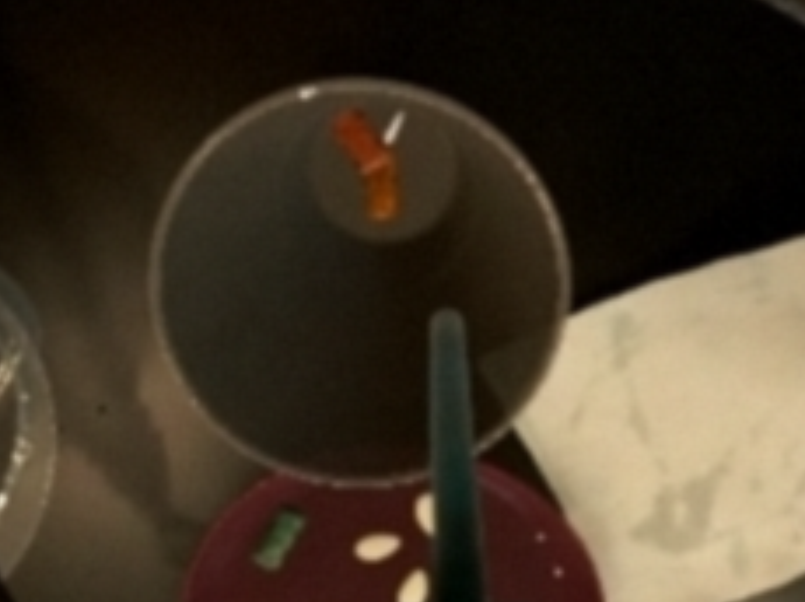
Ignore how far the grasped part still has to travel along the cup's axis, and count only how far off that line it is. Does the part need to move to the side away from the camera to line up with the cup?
No

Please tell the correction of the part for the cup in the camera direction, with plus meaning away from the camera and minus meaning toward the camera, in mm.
-6 mm

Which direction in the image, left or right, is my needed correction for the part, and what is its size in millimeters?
Left, 21 mm
